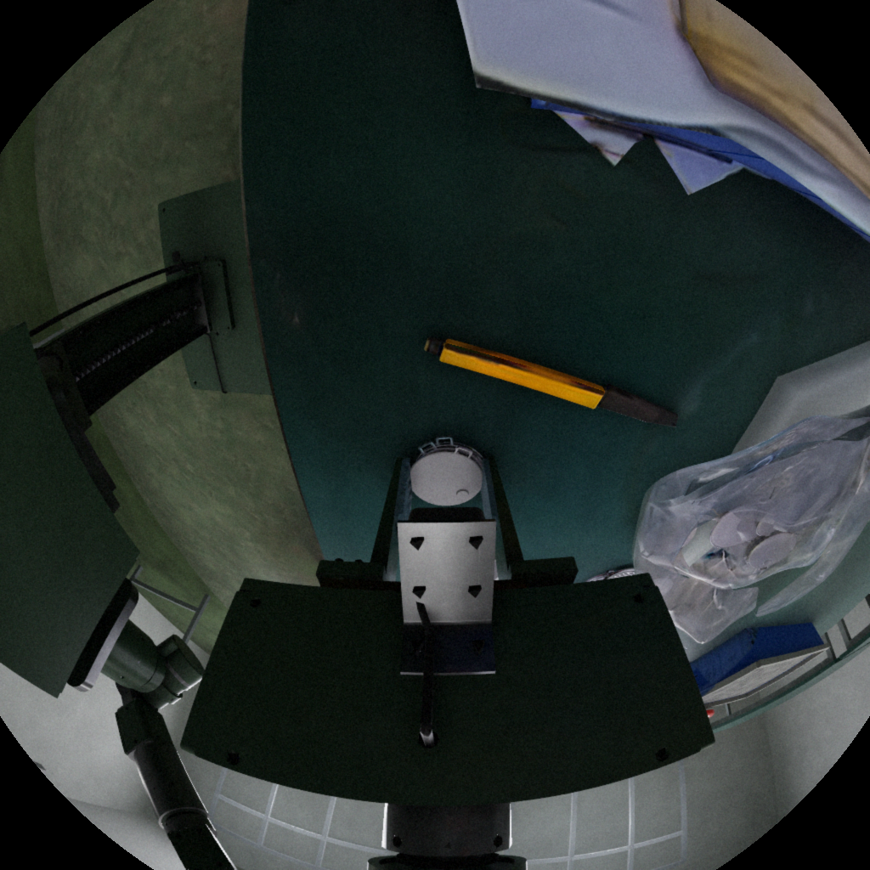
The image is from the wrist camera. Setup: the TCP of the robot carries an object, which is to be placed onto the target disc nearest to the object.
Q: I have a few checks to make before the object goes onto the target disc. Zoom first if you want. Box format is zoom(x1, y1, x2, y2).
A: zoom(380, 400, 530, 550)
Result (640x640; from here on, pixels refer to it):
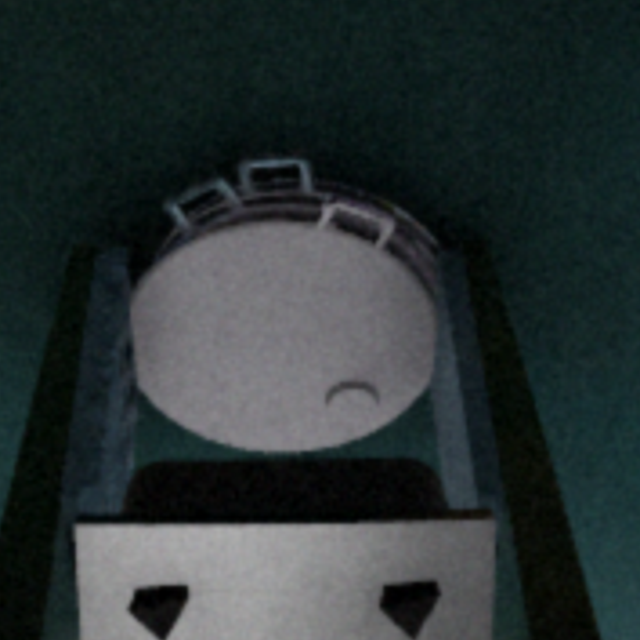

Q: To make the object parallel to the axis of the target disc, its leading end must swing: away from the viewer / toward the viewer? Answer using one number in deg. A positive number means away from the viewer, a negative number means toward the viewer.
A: 1

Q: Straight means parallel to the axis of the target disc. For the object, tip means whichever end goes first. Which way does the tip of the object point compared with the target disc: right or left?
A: Left

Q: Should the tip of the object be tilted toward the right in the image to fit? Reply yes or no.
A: yes
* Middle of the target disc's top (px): (289, 312)
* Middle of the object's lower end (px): (288, 326)
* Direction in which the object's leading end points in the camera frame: [0.04, -0.59, 0.80]
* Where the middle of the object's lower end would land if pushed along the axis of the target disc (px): (290, 312)
